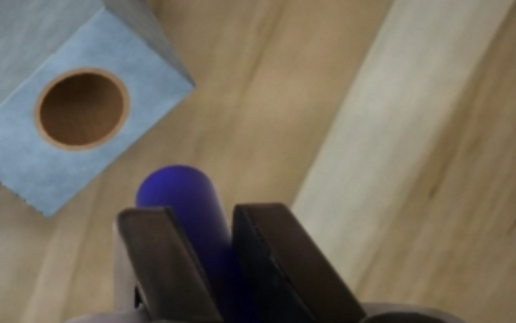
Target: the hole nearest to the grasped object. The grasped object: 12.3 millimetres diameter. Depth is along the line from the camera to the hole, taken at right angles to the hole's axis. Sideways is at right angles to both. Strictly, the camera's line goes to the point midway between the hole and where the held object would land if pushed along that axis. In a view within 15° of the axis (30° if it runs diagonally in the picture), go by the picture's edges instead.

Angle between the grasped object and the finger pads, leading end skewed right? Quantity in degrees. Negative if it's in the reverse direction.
2
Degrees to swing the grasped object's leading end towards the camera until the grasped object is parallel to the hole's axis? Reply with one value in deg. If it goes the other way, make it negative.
9
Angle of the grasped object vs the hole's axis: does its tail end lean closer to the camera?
yes
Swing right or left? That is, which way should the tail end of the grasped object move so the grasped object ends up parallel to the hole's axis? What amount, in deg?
5 deg right
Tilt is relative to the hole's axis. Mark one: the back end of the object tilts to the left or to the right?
left
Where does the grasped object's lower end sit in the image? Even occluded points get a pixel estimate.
(175, 198)
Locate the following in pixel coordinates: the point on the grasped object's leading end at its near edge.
(161, 165)
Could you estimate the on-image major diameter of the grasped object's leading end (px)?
82
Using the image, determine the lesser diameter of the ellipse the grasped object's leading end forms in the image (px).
70
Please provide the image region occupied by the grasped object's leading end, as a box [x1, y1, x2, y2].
[134, 162, 216, 233]
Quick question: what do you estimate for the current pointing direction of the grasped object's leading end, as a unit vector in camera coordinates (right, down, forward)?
[0.02, -0.44, 0.90]
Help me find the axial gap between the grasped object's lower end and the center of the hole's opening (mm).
31.2
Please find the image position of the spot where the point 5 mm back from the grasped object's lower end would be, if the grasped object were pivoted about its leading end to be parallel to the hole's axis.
(185, 218)
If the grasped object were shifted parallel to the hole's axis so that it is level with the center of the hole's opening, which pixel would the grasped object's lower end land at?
(124, 93)
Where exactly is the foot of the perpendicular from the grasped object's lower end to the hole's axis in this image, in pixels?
(126, 216)
